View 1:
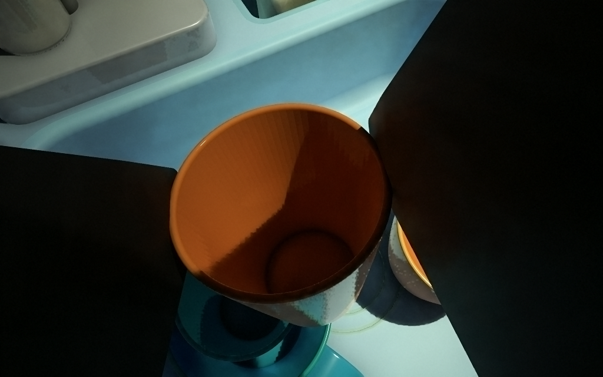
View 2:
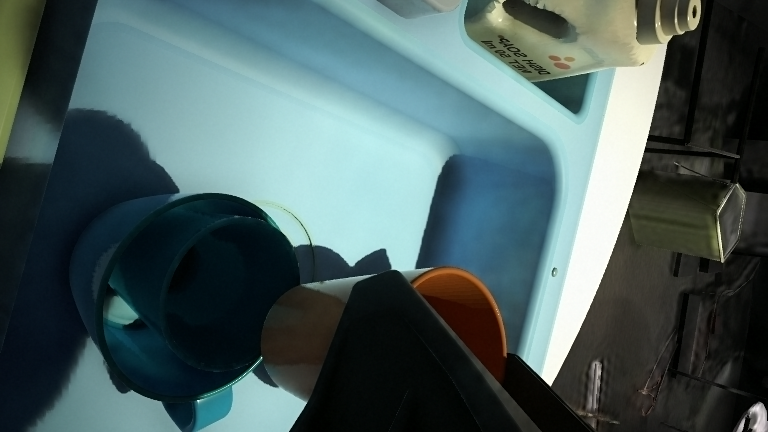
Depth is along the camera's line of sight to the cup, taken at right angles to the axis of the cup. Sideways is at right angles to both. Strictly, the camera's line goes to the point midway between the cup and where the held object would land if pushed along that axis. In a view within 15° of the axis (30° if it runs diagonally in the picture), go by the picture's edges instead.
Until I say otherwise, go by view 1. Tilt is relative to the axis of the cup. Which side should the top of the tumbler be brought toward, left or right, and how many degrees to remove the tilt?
Right, 11°
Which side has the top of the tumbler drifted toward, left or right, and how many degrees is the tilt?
Left, 11°
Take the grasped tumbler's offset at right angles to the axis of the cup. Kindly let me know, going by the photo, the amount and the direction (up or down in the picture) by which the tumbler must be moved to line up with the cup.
Down, 3 mm
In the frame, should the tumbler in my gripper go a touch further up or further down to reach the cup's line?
down
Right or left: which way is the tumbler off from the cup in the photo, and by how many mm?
Right, 23 mm
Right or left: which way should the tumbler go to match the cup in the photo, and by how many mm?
Left, 23 mm
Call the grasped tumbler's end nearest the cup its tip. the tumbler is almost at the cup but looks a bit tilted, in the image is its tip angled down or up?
its tip is angled down.
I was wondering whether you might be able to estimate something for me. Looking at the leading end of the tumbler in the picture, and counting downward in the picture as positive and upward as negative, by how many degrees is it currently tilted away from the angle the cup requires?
+7°
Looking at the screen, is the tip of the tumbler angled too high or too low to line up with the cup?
Too low
